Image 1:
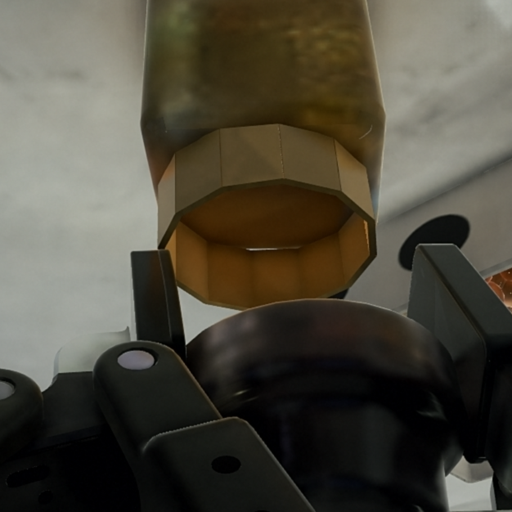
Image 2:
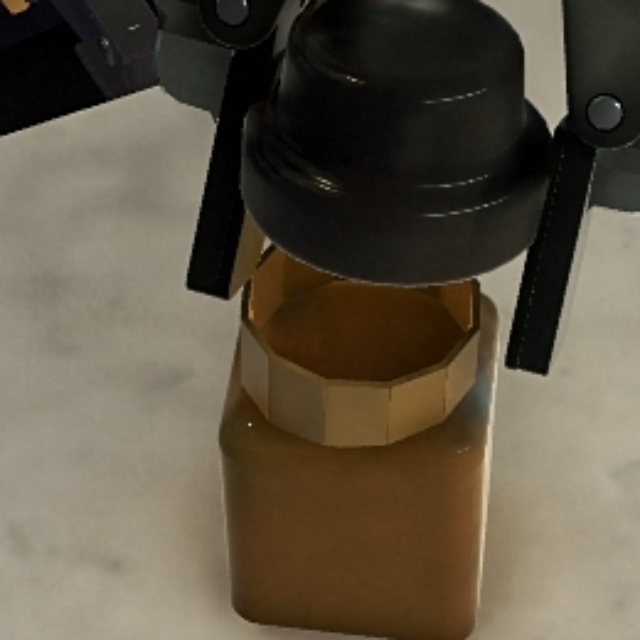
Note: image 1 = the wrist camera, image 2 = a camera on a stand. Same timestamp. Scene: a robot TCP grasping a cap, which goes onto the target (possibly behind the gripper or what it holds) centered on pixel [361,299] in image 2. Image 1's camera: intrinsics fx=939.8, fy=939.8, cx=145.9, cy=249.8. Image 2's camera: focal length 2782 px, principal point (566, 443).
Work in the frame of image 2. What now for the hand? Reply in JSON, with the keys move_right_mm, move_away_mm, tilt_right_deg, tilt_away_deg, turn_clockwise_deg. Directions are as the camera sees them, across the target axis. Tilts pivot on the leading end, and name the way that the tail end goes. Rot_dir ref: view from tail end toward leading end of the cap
{"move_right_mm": -4.4, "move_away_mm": 3.8, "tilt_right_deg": -1, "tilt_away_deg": -7, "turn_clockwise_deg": 0}
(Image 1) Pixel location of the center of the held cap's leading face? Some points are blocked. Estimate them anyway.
(306, 378)
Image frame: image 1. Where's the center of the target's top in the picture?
(267, 251)
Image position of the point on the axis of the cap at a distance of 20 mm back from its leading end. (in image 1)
(318, 486)
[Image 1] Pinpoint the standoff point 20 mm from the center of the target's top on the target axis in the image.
(275, 348)
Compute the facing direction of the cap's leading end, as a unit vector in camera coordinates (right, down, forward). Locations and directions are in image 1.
[0.03, -0.71, 0.70]
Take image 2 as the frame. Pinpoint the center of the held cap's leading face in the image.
(394, 207)
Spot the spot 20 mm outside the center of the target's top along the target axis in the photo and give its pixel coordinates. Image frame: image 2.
(365, 208)
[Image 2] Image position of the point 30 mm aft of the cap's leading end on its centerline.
(405, 40)
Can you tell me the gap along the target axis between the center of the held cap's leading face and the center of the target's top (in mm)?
24.1 mm
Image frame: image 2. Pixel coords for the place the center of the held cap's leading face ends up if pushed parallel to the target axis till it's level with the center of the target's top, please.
(388, 318)
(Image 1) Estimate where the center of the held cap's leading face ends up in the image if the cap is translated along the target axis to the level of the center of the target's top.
(294, 261)
